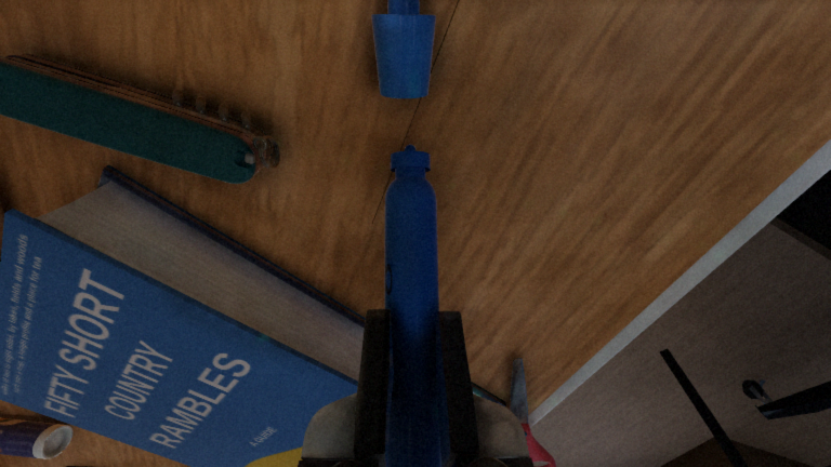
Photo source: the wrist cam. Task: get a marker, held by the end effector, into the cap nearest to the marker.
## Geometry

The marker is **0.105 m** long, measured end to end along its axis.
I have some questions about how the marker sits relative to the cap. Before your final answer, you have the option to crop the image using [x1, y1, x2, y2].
[280, 10, 540, 270]
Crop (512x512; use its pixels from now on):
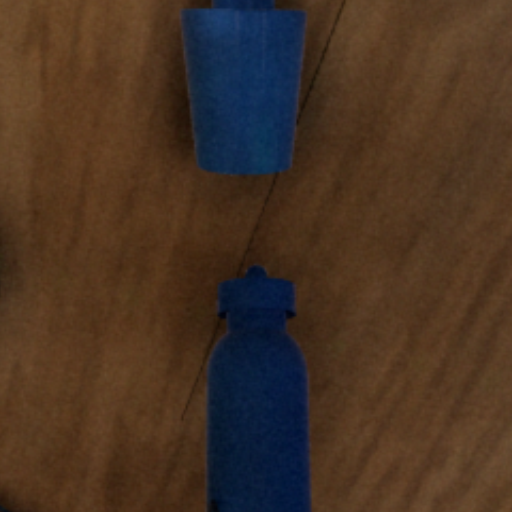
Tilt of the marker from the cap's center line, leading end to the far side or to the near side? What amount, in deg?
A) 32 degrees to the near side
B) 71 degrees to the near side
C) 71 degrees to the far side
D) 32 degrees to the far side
D
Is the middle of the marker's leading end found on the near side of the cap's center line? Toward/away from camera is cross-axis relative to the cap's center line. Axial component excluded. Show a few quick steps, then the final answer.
Leading end at [256, 265], cap at [244, 165]
Gap along the axis ≈ 14.1 mm
Pushed straight in, it lands at [256, 174]
Its miss has a component of 8.3 px to the near side
Scale that way ≈ 1.23 px/mm
Offset = 8.3 / 1.23 = 6.7 mm
Final answer: Yes
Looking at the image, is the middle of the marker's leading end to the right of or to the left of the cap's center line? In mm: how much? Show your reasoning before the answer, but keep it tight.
Leading end at [256, 265], cap at [244, 165]
Gap along the axis ≈ 14.1 mm
Pushed straight in, it lands at [256, 174]
Its miss has a component of 12.0 px right
Scale that way ≈ 6.37 px/mm
Offset = 12.0 / 6.37 = 1.9 mm
Final answer: Right, 1.9 mm
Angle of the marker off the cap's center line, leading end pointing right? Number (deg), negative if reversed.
-1
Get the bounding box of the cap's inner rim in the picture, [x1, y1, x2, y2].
[200, 158, 287, 174]
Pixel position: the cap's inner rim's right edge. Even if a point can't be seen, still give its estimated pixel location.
[288, 166]
